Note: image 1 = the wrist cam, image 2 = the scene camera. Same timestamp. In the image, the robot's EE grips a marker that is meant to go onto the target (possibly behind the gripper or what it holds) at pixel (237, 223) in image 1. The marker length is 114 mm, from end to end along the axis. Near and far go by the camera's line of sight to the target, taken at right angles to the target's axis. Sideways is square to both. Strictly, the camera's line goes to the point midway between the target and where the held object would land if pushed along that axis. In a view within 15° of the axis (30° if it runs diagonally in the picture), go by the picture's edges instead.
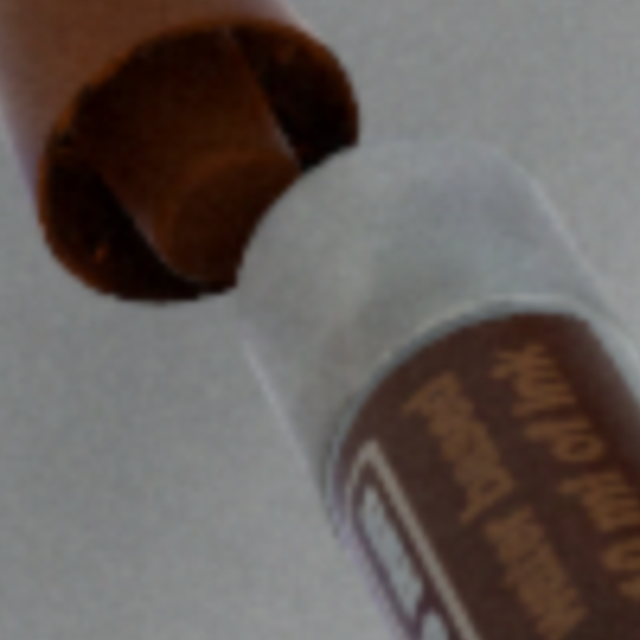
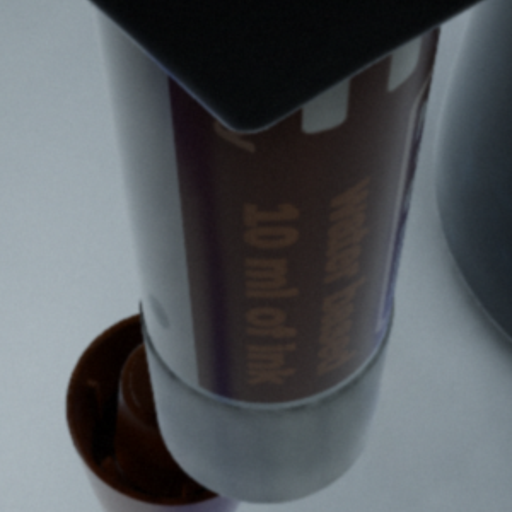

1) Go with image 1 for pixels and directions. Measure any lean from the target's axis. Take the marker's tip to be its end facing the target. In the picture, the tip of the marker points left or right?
right
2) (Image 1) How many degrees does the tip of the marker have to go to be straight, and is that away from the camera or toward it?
5.7°, toward the camera
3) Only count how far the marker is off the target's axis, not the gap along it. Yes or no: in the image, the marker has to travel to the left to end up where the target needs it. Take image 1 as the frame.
Yes
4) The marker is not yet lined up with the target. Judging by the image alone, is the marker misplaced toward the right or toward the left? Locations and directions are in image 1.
Toward the right
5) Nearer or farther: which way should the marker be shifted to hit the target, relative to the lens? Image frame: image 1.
Nearer
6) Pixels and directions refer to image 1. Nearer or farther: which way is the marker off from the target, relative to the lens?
Farther
